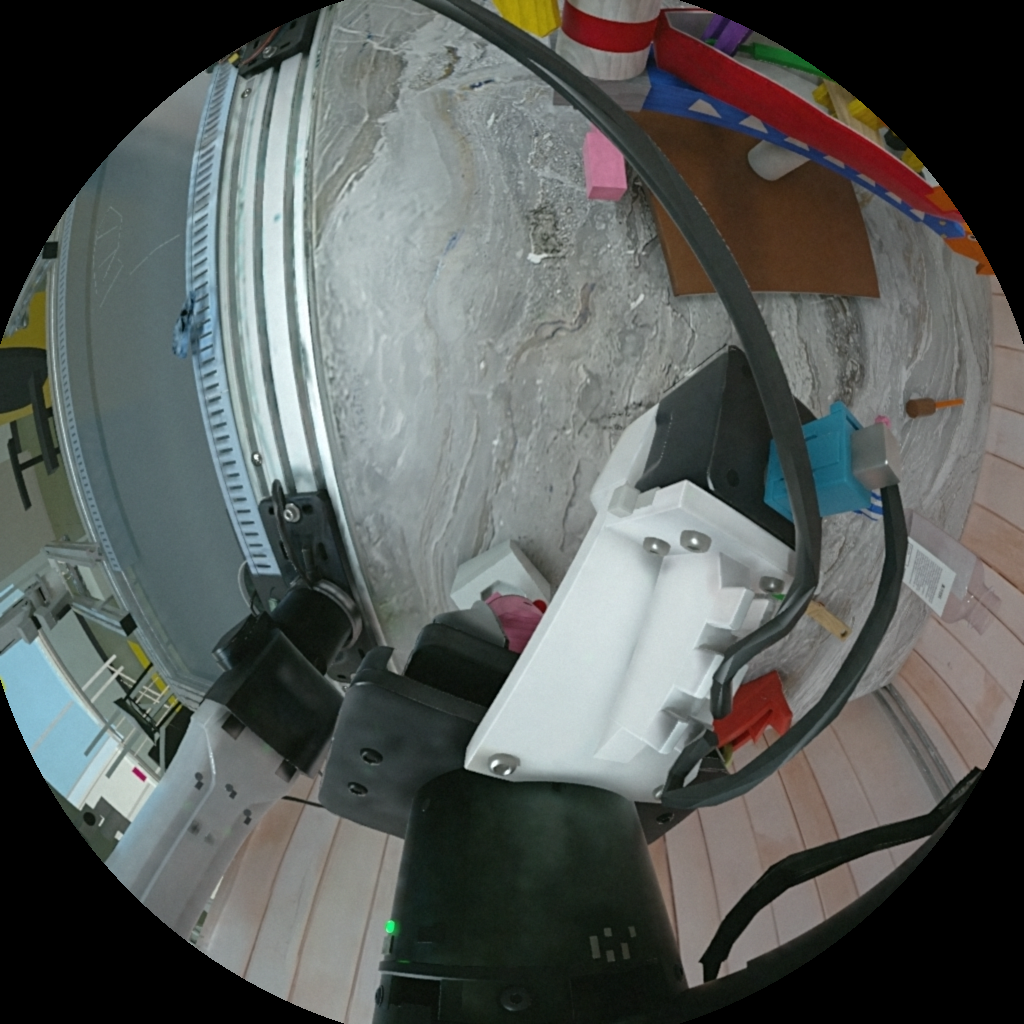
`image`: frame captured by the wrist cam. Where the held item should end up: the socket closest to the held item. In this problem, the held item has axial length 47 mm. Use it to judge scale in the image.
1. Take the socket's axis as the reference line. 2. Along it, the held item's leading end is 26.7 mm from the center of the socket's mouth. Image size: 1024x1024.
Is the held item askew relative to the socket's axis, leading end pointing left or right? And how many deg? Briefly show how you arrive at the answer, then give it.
Leading end at (506, 616)
30 mm back along its center line: (514, 635)
If it were straight, that would be at (512, 636)
The difference has a component of 2.0 px right
At about 2.15 px/mm, that's 2.0 / 2.15 = 0.9 mm
Its back end leans asin(0.9 / 30) = 2° that way, so its leading end points left
=> left, 2 deg

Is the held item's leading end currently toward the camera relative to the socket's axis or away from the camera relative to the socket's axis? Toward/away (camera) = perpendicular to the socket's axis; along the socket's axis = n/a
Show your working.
Leading end at (506, 616), socket at (504, 606)
Gap along the axis ≈ 26.7 mm
Pushed straight in, it lands at (503, 603)
Its miss has a component of 3.8 px toward the camera
Scale that way ≈ 1.55 px/mm
Offset = 3.8 / 1.55 = 2.5 mm
=> toward

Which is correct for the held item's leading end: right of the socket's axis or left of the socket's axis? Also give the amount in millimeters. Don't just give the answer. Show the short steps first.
Leading end at (506, 616), socket at (504, 606)
Gap along the axis ≈ 26.7 mm
Pushed straight in, it lands at (503, 603)
Its miss has a component of 0.7 px left
Scale that way ≈ 1.63 px/mm
Offset = 0.7 / 1.63 = 0.4 mm
=> left, 0.4 mm

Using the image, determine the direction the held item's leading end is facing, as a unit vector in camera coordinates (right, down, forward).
[-0.13, -0.02, 0.99]

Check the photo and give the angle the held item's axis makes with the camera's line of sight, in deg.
18 deg

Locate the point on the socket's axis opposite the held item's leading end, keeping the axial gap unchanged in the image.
(508, 620)
